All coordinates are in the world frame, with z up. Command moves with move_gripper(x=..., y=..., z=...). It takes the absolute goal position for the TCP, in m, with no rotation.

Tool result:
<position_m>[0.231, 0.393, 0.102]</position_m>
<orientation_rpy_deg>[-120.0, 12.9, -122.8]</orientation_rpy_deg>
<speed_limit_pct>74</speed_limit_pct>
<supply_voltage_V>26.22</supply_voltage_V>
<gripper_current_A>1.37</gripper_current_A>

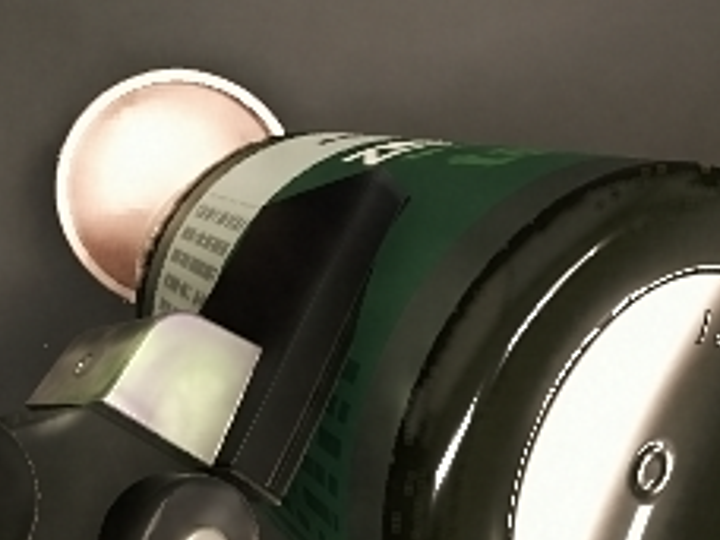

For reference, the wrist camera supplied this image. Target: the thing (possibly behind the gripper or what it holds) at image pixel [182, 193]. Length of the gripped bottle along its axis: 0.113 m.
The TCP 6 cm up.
move_gripper(x=0.231, y=0.393, z=0.162)
